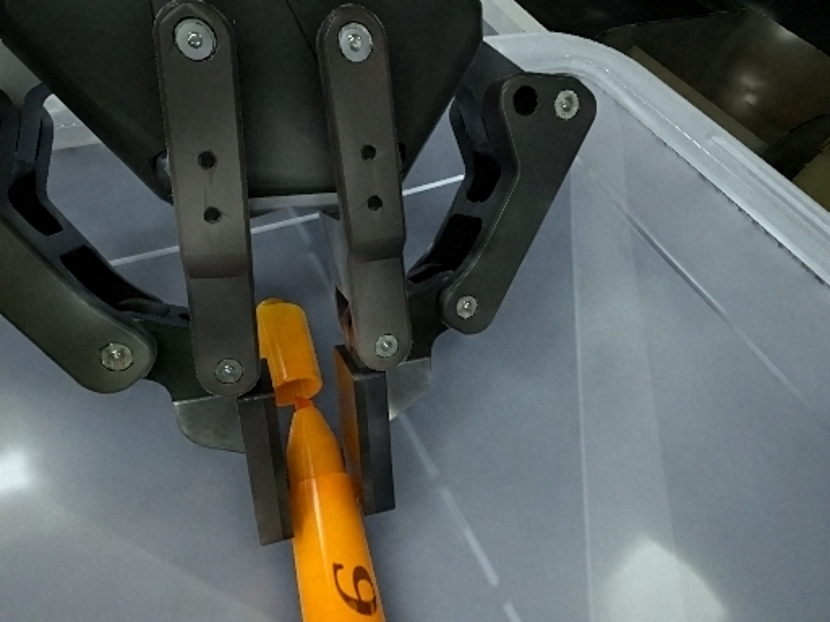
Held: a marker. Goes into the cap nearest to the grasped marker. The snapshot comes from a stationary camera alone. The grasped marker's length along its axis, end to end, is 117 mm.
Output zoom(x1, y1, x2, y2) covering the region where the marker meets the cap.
zoom(230, 350, 400, 520)
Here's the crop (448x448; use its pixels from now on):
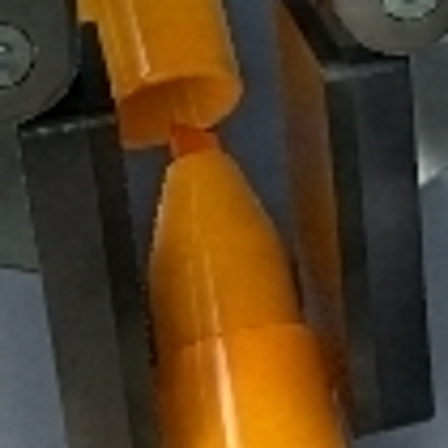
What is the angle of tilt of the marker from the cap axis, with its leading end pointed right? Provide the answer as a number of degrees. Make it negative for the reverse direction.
+5
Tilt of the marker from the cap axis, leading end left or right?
Right
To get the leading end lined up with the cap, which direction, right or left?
Left
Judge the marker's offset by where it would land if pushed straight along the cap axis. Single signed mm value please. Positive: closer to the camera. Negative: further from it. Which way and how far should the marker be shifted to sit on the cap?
3.0
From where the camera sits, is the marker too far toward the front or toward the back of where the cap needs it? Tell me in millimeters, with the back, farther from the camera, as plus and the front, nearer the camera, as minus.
+3.0 mm
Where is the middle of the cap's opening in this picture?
(168, 110)
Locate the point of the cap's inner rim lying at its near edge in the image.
(160, 81)
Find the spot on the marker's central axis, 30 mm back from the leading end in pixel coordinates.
(236, 400)
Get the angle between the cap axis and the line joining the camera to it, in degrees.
64°
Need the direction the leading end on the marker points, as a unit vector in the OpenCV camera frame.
[-0.29, -0.78, 0.55]
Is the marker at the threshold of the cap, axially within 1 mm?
Yes
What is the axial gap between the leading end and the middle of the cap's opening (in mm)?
0.7 mm
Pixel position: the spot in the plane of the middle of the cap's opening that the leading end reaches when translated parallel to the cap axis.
(184, 118)
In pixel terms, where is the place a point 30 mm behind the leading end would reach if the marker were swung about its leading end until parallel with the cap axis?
(263, 395)
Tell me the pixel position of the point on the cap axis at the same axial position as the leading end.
(170, 116)
